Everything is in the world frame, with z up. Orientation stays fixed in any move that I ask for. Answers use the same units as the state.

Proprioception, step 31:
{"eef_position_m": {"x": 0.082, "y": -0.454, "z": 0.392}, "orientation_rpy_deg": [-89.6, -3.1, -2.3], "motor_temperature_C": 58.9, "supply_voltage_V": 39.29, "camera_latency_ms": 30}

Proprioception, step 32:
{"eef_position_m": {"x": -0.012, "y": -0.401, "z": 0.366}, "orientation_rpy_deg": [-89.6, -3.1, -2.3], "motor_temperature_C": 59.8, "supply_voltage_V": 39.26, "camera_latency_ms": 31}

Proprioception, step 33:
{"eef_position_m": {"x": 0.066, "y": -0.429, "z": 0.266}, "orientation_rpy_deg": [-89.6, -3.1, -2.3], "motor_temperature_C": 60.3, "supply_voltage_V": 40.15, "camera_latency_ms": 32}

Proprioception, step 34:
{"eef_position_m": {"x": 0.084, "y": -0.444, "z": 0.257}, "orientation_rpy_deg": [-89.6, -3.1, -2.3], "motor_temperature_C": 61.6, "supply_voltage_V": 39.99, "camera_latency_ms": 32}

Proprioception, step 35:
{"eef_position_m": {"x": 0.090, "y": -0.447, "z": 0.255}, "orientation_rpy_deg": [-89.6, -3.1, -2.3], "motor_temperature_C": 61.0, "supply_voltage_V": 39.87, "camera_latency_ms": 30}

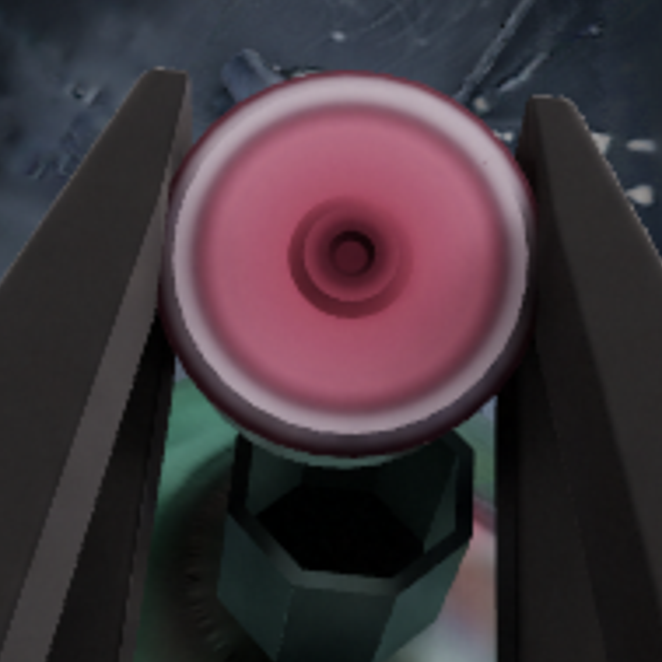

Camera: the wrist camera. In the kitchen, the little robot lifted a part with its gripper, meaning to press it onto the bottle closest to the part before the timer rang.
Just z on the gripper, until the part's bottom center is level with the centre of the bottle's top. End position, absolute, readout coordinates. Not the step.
{"x": 0.090, "y": -0.447, "z": 0.244}
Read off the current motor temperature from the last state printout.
61.0 C
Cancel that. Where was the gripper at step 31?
{"x": 0.082, "y": -0.454, "z": 0.392}
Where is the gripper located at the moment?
{"x": 0.090, "y": -0.447, "z": 0.255}
